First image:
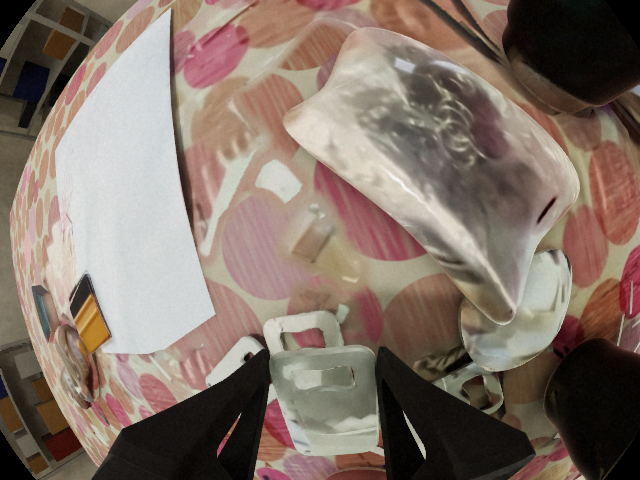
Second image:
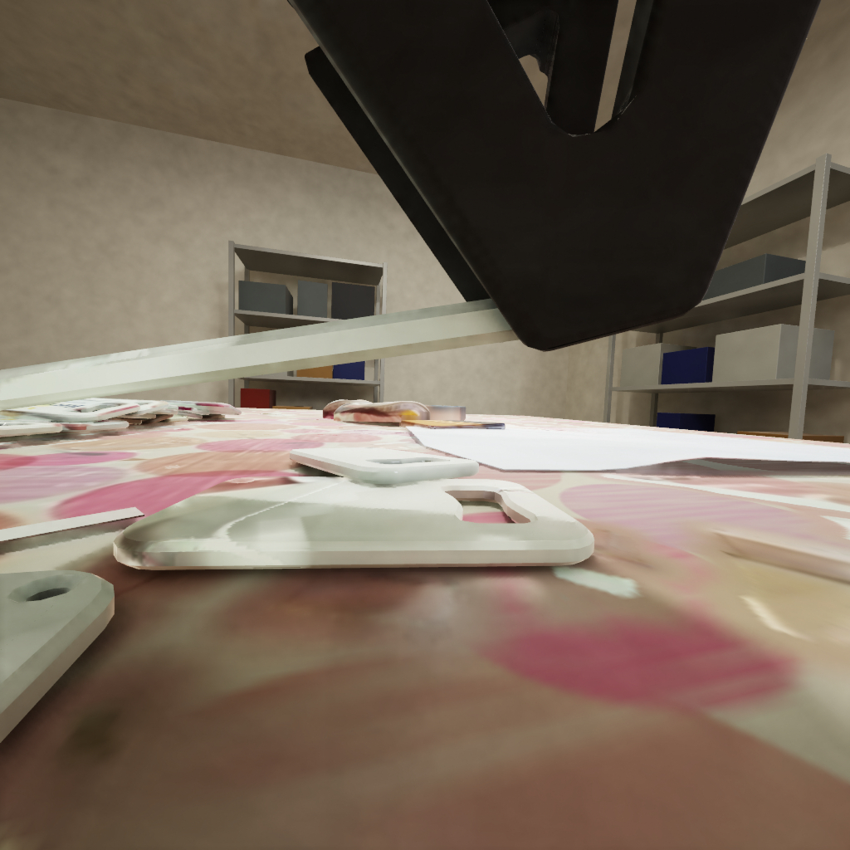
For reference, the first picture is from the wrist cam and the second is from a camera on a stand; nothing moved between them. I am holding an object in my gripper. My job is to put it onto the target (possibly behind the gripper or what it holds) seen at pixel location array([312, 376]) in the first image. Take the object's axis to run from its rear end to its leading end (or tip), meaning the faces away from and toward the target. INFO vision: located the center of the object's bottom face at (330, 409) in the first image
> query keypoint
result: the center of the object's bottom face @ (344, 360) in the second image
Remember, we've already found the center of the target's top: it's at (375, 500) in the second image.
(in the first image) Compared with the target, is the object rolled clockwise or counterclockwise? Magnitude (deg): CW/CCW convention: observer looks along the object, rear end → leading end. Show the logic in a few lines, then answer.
Across its leading end, its midline runs from (284, 411) to (377, 404)
Matched to the target, that would run from (285, 415) to (376, 400)
So it's rolled about 8° clockwise
So: 8° clockwise

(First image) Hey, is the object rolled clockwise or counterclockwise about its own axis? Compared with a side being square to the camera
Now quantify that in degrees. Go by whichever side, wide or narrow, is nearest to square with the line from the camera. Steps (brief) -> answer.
Across its leading end, its midline runs from (284, 411) to (377, 404)
Square to the camera, that would run from (283, 407) to (377, 408)
So it's rolled about 7° counterclockwise
So: 7° counterclockwise

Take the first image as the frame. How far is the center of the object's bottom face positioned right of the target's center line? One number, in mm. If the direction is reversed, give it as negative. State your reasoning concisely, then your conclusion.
Leading end at (330, 409), target at (312, 376)
Gap along the axis ≈ 29.4 mm
Pushed straight on, it lands at (339, 380)
Its miss has a component of 26.9 px right
Scale that way ≈ 1.6 px/mm
Offset = 26.9 / 1.6 = 16.8 mm
So: 16.8

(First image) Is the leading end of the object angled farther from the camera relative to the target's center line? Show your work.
Leading end at (330, 409)
10 mm back along its center line: (329, 423)
If it were straight, that would be at (325, 421)
The difference has a component of 1.0 px farther from the camera
At about 1.38 px/mm, that's 1.0 / 1.38 = 0.7 mm
Its rear end leans asin(0.7 / 10) = 4° that way, so its leading end points closer to the camera
So: No

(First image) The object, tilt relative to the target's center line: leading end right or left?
Left

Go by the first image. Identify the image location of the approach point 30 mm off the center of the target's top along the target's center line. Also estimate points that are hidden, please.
(297, 404)

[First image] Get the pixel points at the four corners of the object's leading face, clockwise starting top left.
(265, 350), (374, 340), (377, 445), (298, 451)

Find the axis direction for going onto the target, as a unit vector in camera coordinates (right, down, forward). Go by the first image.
[0.23, -0.04, 0.97]

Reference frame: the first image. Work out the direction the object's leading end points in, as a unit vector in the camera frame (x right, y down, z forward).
[0.04, -0.18, 0.98]

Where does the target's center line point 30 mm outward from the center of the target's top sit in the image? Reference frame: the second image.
(379, 368)

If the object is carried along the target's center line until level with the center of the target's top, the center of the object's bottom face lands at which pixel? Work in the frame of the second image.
(341, 525)

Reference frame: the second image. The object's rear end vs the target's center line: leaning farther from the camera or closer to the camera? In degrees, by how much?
8° closer

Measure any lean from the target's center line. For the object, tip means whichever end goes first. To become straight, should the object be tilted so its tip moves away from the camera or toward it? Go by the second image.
It should be tilted so its tip moves toward the camera.
